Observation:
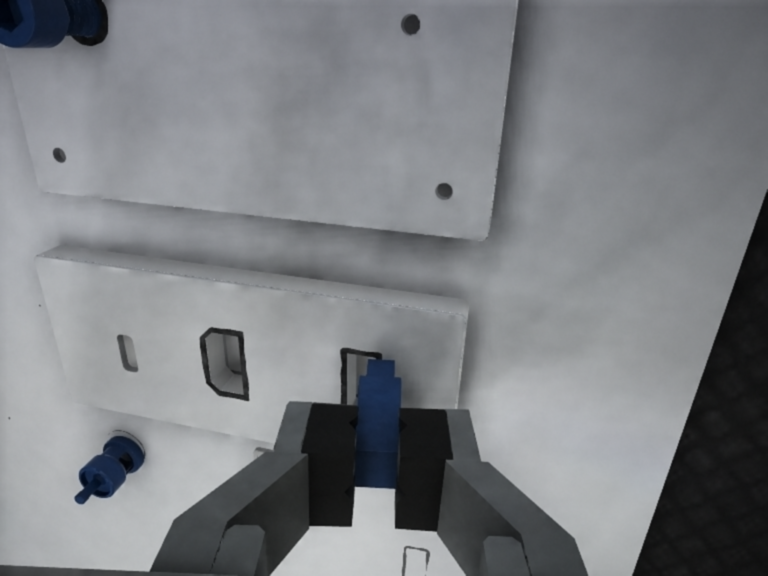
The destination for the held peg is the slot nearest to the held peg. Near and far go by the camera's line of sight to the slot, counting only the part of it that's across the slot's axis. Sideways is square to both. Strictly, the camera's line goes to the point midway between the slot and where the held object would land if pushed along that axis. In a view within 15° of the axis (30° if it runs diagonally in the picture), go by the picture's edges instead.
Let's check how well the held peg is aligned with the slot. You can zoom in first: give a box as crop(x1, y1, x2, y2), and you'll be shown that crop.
crop(270, 320, 480, 530)
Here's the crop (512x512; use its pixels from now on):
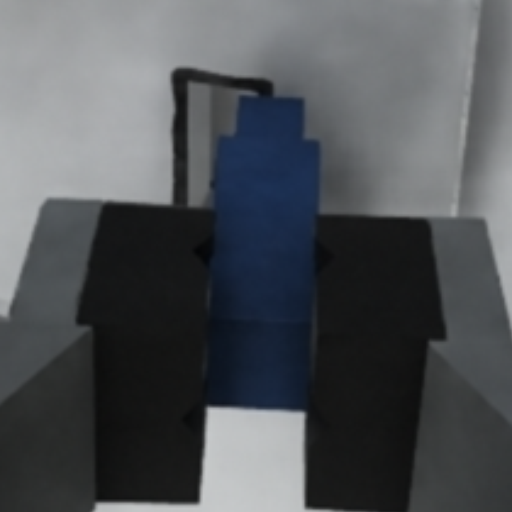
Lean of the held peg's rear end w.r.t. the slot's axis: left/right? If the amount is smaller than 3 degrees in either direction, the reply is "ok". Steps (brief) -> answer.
Leading end at [267, 174]
20 mm back along its center line: [260, 318]
If it were straight, that would be at [209, 312]
The difference has a component of 48.3 px right
At about 11.95 px/mm, that's 48.3 / 11.95 = 4.0 mm
Its rear end leans asin(4.0 / 20) = 12° that way, so its leading end points left
Answer: Right
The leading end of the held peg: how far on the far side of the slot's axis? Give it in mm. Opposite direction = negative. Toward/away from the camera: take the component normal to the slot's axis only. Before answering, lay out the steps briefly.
Leading end at [267, 174], slot at [221, 167]
Gap along the axis ≈ 2.2 mm
Pushed straight in, it lands at [273, 161]
Its miss has a component of 27.3 px to the near side
Scale that way ≈ 7.97 px/mm
Offset = 27.3 / 7.97 = 3.4 mm
Answer: -3.4
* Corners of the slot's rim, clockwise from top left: [186, 80], [261, 93], [255, 250], [185, 237]
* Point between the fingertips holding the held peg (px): [262, 260]
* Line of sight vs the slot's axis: 39 degrees
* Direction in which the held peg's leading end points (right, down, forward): [0.02, -0.43, 0.90]
